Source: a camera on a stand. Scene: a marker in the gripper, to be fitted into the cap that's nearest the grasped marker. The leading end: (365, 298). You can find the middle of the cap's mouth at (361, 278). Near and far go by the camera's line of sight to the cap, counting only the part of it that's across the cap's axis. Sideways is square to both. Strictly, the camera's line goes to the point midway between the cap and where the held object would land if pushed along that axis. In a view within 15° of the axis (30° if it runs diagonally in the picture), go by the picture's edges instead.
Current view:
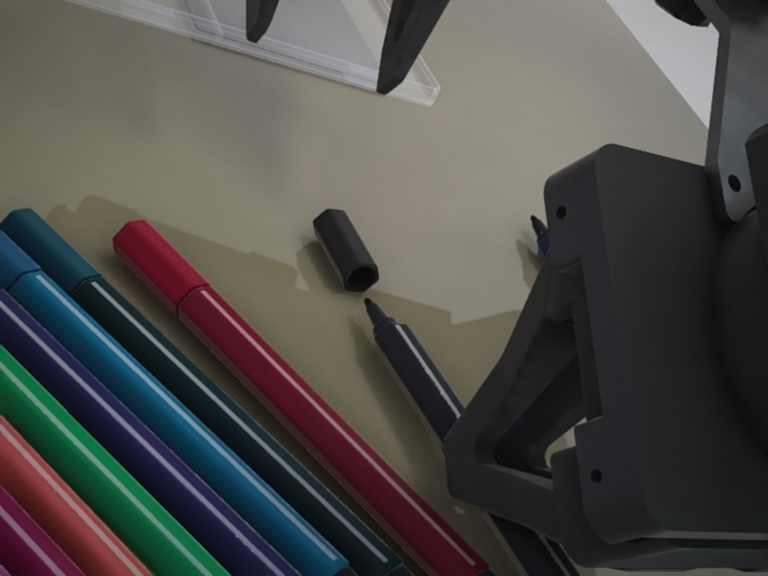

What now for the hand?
Tilt the marker's tail end 3 deg to the left, pivoting on its leading end. Move the marker 1.8 mm to the right and 2.3 mm further from the camera. Then slide it straight in.
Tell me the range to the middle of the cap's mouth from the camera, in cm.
37.2 cm
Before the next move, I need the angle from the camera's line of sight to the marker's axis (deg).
45 deg
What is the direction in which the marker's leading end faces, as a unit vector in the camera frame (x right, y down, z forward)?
[-0.40, -0.58, 0.71]
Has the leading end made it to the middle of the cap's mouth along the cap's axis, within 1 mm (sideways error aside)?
No
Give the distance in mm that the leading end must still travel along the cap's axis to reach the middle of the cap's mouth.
9.6 mm
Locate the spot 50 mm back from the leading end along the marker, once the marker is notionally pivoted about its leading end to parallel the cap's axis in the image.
(438, 426)
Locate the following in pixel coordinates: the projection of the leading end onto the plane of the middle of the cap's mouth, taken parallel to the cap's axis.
(353, 276)
